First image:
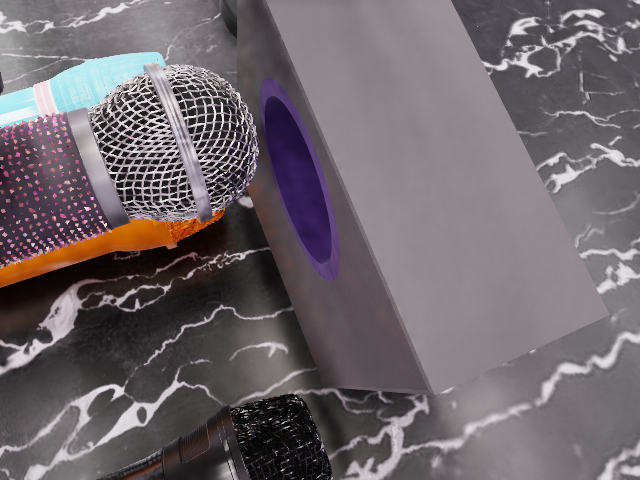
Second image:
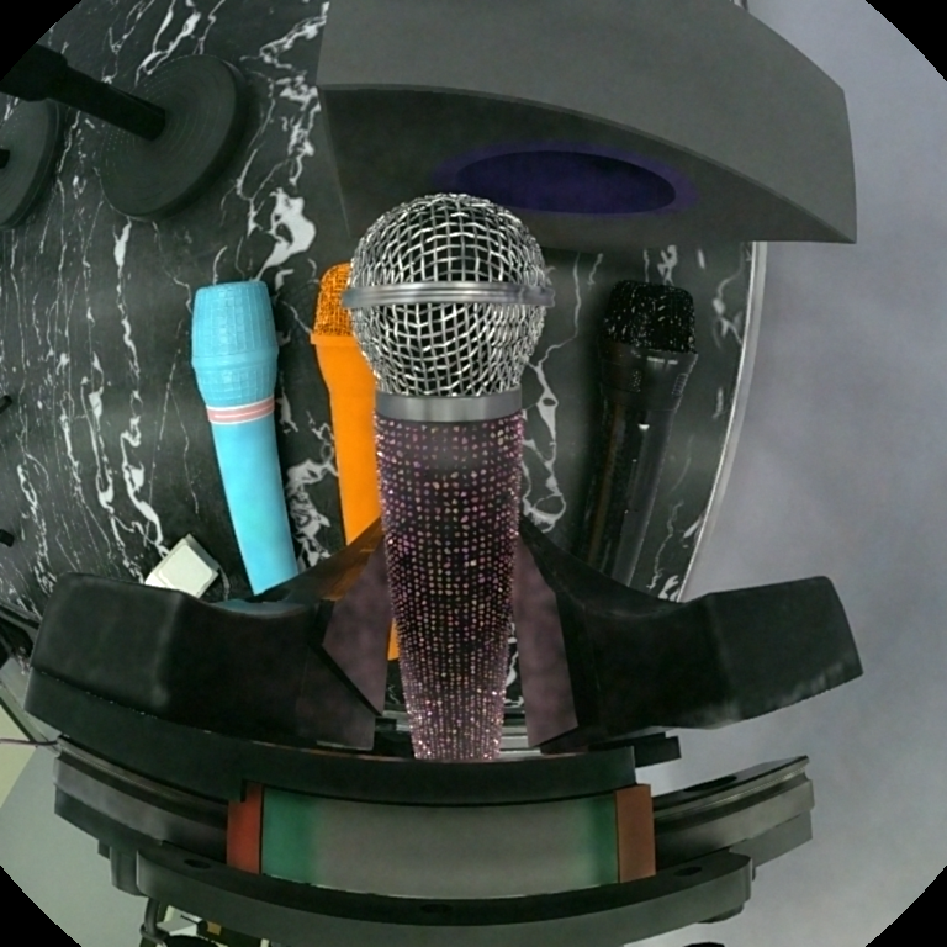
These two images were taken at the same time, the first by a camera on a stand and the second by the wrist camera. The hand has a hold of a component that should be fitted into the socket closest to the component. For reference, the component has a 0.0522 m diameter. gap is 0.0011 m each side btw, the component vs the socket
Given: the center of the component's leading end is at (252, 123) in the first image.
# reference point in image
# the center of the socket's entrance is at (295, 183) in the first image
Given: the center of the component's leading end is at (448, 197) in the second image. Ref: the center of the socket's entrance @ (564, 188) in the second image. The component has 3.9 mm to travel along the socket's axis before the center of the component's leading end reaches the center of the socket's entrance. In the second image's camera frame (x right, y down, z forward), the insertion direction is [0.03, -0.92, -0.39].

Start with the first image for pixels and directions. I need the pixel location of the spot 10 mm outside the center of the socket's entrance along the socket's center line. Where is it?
(265, 192)
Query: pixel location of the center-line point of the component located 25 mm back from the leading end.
(180, 145)
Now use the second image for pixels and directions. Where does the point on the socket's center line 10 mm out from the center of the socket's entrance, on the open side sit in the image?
(563, 226)
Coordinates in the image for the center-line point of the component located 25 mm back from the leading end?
(447, 293)
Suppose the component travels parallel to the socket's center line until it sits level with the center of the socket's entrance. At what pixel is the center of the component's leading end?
(448, 183)
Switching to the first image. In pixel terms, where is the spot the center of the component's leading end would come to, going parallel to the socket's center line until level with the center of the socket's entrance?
(263, 120)
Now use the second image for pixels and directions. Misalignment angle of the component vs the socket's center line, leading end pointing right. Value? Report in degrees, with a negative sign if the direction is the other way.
-1
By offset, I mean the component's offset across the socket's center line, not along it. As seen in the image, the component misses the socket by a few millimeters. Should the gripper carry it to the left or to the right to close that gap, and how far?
To the right, 28.4 mm
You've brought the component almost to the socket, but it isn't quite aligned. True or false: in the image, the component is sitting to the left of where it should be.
True
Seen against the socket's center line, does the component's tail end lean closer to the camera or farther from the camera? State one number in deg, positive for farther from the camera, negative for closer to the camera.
-1
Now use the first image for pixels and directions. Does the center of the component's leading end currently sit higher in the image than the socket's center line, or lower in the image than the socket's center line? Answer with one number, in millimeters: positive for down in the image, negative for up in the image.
-22.2
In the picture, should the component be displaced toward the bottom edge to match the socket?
Yes
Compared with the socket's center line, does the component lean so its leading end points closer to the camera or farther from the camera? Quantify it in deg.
1° farther
